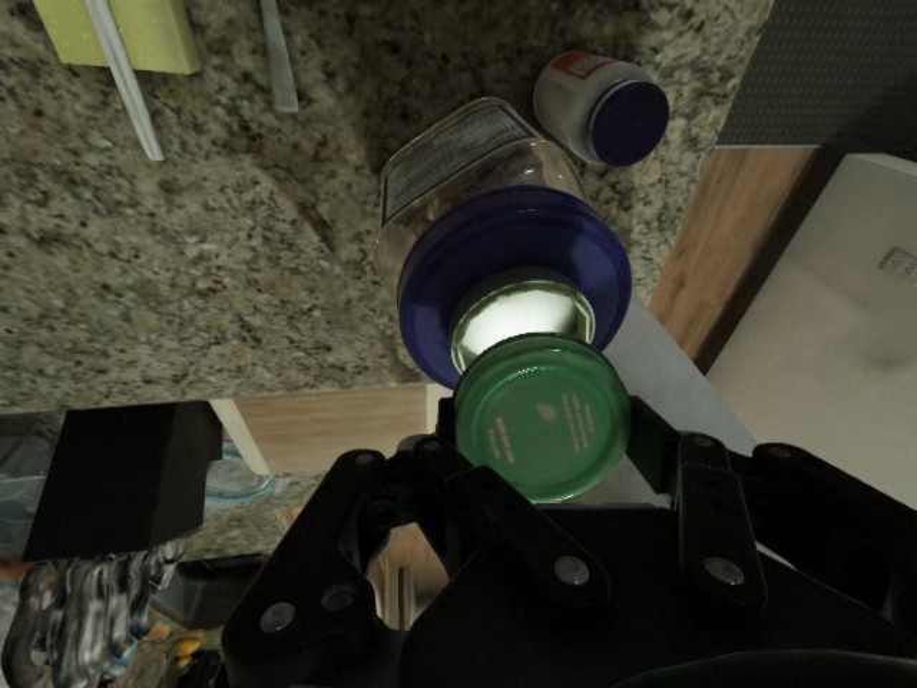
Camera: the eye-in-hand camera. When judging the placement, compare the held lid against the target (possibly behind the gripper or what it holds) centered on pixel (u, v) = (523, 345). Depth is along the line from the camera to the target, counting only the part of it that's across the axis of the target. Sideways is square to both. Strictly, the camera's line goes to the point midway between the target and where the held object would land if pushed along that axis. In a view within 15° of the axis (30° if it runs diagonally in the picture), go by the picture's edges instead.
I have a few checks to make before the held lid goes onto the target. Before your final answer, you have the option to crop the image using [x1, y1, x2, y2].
[370, 200, 690, 520]
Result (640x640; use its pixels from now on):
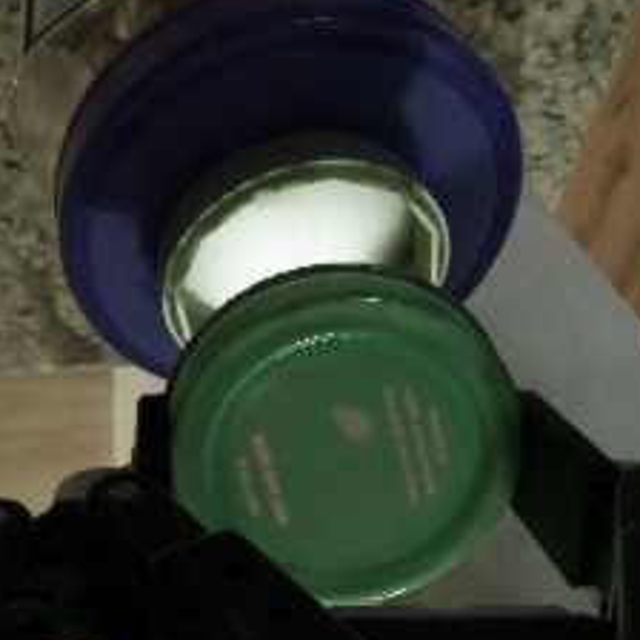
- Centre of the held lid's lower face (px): (332, 425)
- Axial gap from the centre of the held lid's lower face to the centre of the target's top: 31.1 mm
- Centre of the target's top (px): (307, 289)
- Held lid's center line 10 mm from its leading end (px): (341, 450)
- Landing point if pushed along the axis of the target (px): (296, 323)
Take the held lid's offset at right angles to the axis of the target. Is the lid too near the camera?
No
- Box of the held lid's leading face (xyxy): [159, 260, 505, 567]
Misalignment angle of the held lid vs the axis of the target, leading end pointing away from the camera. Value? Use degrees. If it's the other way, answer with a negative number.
23
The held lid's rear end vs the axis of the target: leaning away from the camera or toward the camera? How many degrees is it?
Toward, 23°
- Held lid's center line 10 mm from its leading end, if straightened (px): (345, 464)
